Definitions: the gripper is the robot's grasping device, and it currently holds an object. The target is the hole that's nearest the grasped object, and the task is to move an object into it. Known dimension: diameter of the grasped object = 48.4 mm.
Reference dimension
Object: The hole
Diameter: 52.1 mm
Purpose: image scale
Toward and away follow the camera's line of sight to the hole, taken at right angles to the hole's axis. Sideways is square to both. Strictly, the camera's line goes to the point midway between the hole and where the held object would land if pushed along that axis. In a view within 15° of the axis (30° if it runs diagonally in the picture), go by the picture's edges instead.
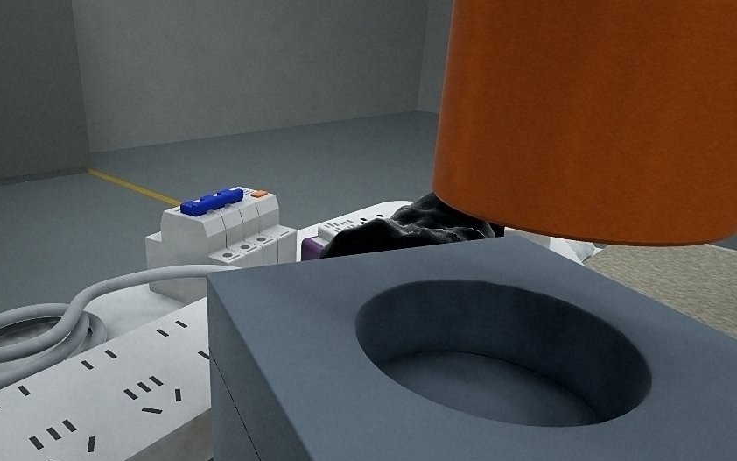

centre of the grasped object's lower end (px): [572, 199]
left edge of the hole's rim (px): [362, 306]

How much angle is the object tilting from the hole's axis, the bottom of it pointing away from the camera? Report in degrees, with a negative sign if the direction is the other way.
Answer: -1
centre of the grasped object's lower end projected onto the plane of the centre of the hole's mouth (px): [539, 332]
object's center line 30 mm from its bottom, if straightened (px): [618, 9]
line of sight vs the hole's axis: 62°
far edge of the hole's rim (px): [508, 284]
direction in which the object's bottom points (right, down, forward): [-0.02, 0.92, 0.40]
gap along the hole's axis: 0.0267 m
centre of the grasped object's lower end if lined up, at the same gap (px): [520, 201]

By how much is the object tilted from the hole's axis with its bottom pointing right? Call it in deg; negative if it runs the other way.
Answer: 1
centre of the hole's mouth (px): [493, 336]
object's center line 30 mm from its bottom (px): [615, 9]

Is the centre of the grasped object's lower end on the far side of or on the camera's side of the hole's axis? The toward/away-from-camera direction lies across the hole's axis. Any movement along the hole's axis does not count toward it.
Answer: far side

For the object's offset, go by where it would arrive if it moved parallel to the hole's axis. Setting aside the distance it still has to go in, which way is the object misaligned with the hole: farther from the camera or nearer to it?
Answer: Farther
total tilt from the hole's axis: 1°
